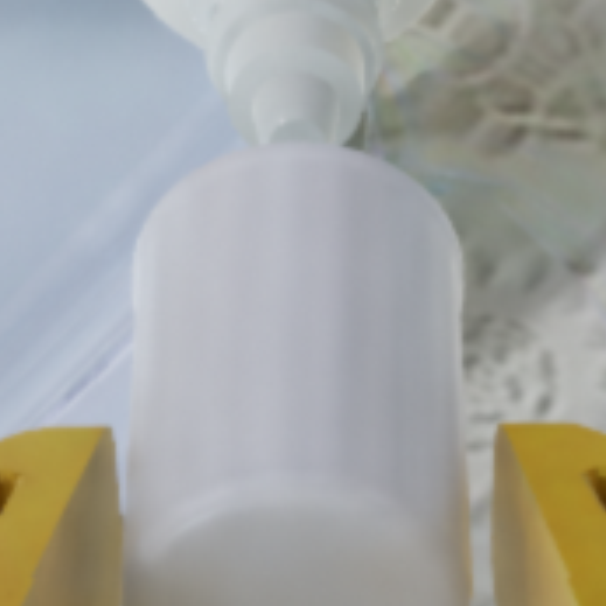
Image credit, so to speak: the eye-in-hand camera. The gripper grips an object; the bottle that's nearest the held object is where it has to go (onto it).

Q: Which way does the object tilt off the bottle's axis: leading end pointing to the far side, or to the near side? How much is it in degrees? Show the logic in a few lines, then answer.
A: If it were straight, the object would be seen about 39° from end-on
It's seen about 39° from end-on
Its tail end leans 39 - 39 = 0°
=> 0°
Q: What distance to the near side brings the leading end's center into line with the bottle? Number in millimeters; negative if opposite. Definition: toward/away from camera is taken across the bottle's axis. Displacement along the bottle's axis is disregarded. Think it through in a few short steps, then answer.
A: Leading end at [298, 275], bottle at [296, 143]
Gap along the axis ≈ 22.1 mm
Pushed straight on, it lands at [297, 115]
Its miss has a component of 27.5 px to the near side
Scale that way ≈ 9.4 px/mm
Offset = 27.5 / 9.4 = 2.9 mm
=> -2.9
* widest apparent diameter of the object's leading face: 328 px
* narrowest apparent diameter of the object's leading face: 262 px
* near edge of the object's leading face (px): [297, 136]
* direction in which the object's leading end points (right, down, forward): [-0.01, -0.43, 0.90]
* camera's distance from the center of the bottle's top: 13.1 cm
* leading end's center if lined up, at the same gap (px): [297, 305]
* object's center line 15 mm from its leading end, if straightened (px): [298, 421]
